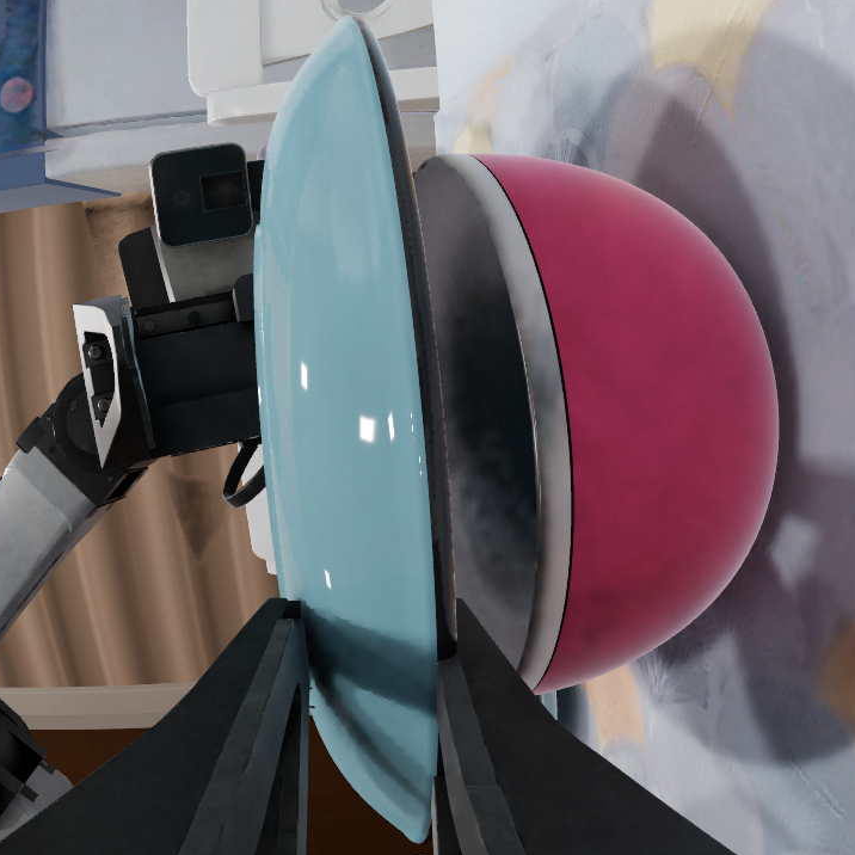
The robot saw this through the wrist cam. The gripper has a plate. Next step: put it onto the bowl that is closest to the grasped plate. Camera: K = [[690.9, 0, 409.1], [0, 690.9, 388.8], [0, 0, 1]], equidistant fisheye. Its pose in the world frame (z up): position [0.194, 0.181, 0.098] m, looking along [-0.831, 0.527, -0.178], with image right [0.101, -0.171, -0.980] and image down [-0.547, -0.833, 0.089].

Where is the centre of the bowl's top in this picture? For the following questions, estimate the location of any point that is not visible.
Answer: (440, 431)
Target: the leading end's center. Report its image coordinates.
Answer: (365, 430)
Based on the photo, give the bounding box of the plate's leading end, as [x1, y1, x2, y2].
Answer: [332, 15, 460, 840]
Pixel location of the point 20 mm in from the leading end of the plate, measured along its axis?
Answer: (278, 438)
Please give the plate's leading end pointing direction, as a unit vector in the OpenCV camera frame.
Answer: [0.98, -0.08, 0.16]
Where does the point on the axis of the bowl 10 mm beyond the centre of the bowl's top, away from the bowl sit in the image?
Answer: (397, 435)
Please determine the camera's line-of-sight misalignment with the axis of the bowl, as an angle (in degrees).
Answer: 77.5 deg
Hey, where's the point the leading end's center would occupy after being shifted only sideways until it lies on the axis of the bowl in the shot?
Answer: (369, 438)
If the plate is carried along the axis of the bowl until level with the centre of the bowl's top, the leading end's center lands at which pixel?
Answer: (434, 423)
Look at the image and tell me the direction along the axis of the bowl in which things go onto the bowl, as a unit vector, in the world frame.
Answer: [0.00, 0.00, -1.00]
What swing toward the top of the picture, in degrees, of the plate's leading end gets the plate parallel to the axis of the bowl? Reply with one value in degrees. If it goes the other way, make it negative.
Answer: 0.7
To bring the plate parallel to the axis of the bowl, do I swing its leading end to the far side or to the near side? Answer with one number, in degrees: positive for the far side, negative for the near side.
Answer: 0.9
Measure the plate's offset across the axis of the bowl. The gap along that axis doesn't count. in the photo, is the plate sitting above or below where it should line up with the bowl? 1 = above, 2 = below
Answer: 1
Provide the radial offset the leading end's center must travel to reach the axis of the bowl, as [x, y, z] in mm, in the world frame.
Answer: [3.9, -4.3, 0.0]
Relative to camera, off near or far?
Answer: Far
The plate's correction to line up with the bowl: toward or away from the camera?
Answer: Toward
